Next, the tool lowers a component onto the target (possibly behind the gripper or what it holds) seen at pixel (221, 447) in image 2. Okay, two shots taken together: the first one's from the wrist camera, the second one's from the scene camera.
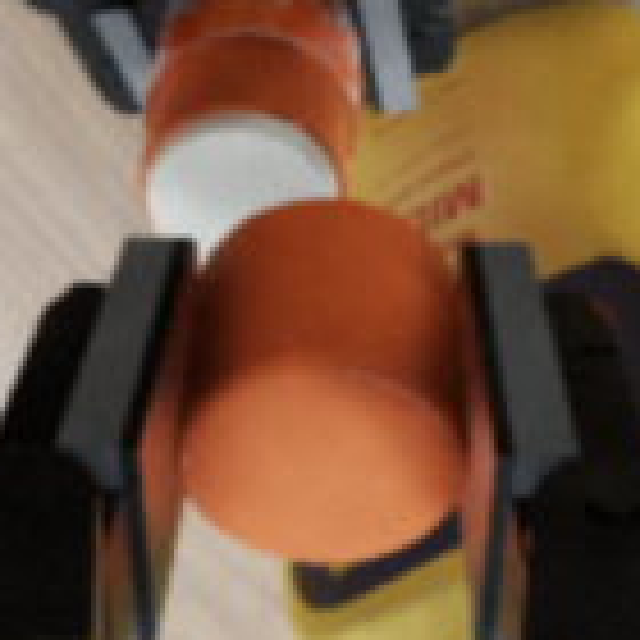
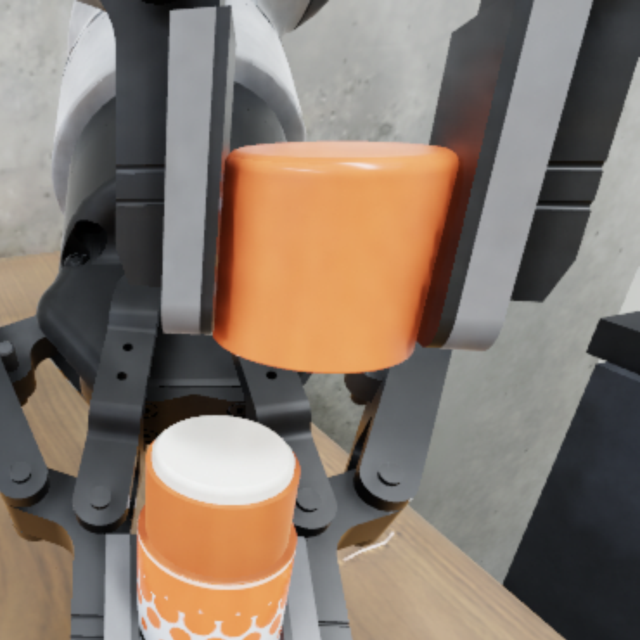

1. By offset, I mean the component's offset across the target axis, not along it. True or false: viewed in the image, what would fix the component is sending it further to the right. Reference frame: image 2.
False

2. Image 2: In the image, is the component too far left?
No

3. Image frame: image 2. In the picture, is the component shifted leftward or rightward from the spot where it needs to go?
It's shifted rightward.

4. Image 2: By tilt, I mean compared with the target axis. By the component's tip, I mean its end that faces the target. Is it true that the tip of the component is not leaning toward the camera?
No
